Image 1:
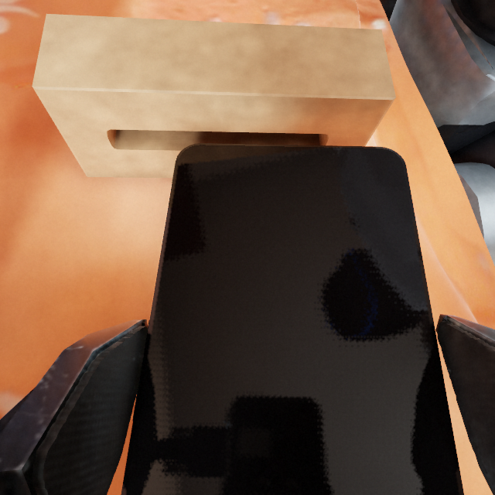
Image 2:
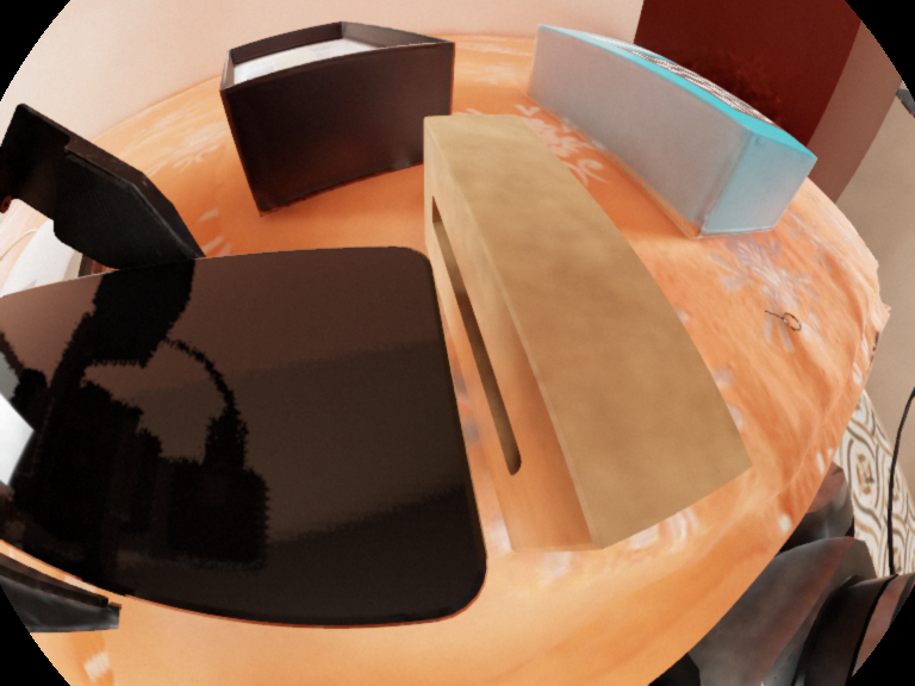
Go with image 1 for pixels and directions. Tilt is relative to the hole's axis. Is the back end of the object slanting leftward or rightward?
It slants leftward.
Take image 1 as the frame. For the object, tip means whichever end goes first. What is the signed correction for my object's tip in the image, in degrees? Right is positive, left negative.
-4°
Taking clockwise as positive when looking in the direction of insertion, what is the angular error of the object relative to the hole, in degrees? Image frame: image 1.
-6°
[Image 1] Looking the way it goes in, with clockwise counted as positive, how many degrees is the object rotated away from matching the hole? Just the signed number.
-6
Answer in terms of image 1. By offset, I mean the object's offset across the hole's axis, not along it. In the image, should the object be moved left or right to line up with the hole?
Left
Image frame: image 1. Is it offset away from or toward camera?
Toward
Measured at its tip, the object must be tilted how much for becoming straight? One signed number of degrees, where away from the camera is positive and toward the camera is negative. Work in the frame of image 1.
-6°
